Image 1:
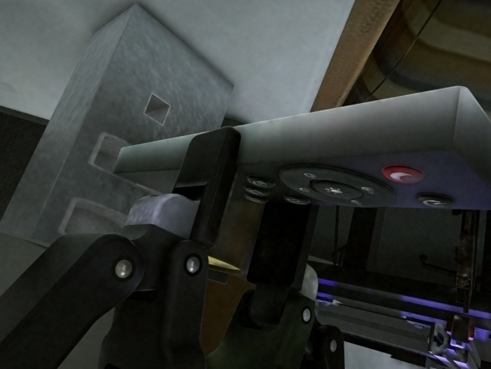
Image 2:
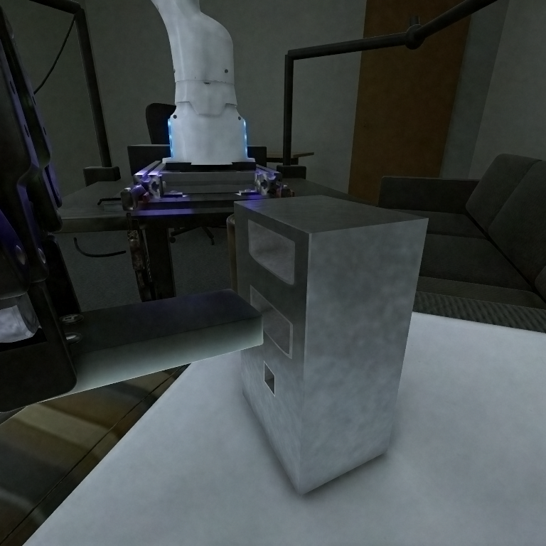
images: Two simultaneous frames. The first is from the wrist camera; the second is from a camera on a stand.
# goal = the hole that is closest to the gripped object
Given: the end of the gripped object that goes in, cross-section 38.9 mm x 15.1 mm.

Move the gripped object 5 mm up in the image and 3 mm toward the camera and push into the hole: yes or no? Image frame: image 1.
No. Swing the gripped object's tail end 3° away from the camera, pivoting on its leading end. Twist it 4° clockwise, as seen from its tail end. Then make that move, and guide it straight in.
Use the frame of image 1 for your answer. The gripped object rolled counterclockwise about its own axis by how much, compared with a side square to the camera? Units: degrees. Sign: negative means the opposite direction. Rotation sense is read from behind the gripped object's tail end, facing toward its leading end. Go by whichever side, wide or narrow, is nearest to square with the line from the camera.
-24
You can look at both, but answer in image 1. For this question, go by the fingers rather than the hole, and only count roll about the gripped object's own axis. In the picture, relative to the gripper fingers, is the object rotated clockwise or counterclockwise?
It's rotated counterclockwise.
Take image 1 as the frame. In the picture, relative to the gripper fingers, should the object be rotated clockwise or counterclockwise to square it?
It should be rotated clockwise.
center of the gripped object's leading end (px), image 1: [151, 173]
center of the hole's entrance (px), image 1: [135, 166]
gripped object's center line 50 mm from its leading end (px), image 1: [211, 169]
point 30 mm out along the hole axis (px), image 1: [168, 161]
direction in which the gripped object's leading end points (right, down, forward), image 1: [-0.67, 0.01, 0.74]
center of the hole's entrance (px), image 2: [268, 319]
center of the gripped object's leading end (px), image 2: [246, 314]
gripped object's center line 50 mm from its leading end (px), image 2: [130, 338]
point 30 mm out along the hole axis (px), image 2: [205, 334]
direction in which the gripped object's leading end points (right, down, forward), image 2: [0.88, -0.13, 0.45]
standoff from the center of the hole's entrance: 9 mm
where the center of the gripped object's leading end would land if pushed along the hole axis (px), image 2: [264, 310]
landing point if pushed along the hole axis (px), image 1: [141, 174]
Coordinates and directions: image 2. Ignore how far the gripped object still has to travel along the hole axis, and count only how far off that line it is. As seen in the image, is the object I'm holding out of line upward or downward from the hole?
upward
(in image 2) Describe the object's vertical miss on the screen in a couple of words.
Too far up
